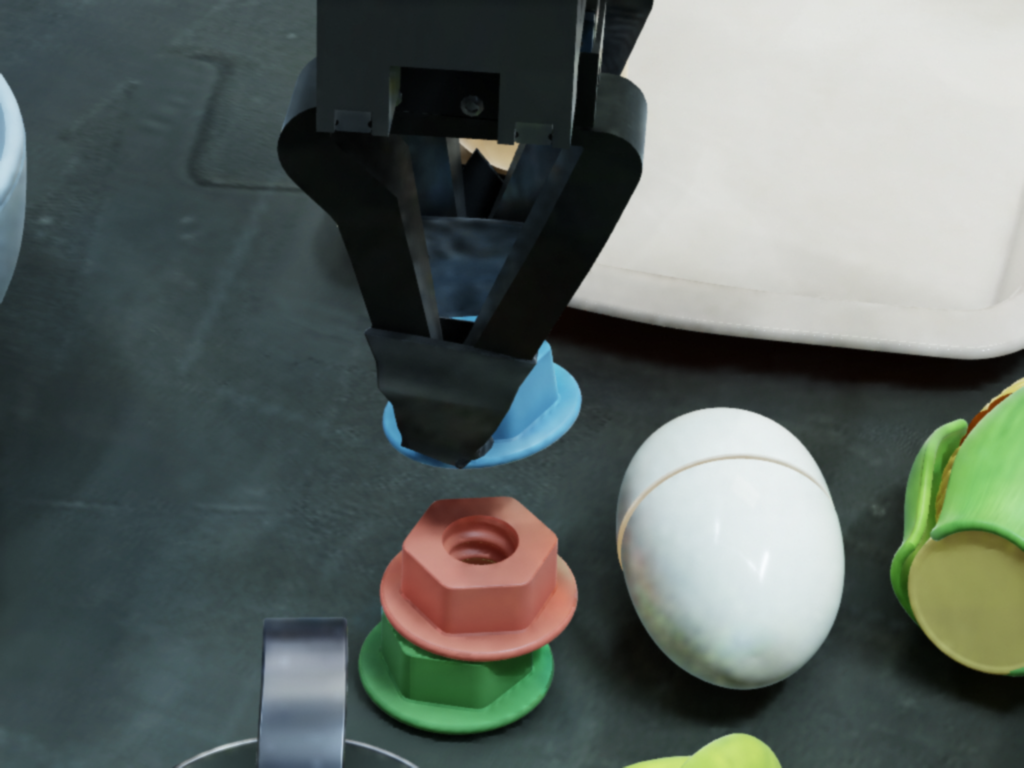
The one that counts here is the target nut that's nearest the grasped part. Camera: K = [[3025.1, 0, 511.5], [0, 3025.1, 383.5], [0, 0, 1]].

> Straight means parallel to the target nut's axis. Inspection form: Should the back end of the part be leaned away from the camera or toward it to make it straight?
The back end should be leaned 4.8° toward the camera.
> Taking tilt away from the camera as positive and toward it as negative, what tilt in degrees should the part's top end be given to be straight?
-4.8°
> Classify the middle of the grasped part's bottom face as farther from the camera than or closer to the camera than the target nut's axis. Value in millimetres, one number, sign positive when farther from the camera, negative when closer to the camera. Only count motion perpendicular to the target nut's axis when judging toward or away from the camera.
+13.5
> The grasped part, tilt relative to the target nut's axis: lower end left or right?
Right
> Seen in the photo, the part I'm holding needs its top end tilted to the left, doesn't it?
No
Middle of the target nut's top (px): (479, 539)
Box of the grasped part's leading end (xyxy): [383, 361, 582, 472]
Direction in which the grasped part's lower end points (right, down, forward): [0.13, 0.84, 0.53]
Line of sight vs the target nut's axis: 50.0 deg
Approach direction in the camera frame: [-0.03, 0.80, 0.60]
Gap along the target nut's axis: 16.6 mm
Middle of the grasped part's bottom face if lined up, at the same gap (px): (482, 464)
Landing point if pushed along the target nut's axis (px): (480, 490)
